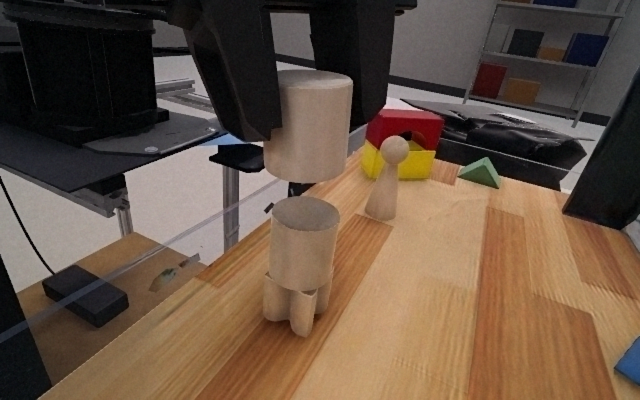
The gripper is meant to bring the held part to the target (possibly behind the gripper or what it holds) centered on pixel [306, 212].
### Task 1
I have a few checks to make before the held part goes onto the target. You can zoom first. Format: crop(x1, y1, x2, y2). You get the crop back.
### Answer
crop(160, 40, 440, 320)
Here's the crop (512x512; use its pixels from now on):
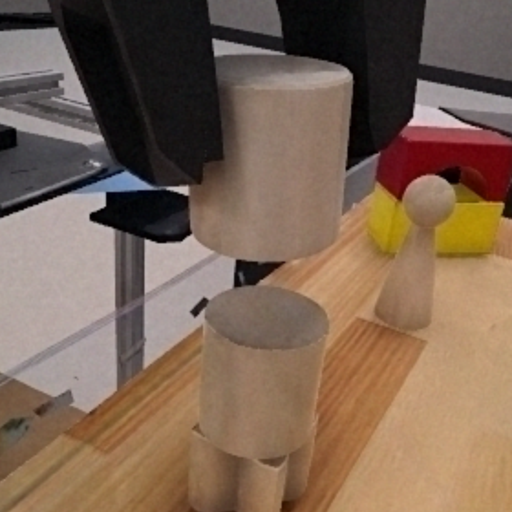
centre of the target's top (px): (267, 315)
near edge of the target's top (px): (264, 350)
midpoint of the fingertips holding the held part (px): (273, 166)
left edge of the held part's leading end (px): (191, 227)
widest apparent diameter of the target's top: 127 px
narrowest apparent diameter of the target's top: 64 px
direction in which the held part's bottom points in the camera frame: [-0.04, 0.87, 0.49]
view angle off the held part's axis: 65.8 degrees
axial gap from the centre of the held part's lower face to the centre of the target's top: 0.0247 m
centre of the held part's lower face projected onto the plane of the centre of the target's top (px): (254, 337)
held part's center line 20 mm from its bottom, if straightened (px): (276, 128)
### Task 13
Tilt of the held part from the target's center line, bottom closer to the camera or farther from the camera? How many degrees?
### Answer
1.2 degrees farther
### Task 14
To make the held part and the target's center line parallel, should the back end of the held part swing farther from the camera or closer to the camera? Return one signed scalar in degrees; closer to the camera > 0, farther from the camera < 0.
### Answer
-1.2
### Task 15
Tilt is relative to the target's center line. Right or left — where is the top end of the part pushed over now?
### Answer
It is pushed over to the left.
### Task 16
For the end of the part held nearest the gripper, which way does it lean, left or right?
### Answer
left
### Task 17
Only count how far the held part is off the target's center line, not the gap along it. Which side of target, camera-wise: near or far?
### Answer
Near.
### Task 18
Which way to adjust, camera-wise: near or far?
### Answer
Far.
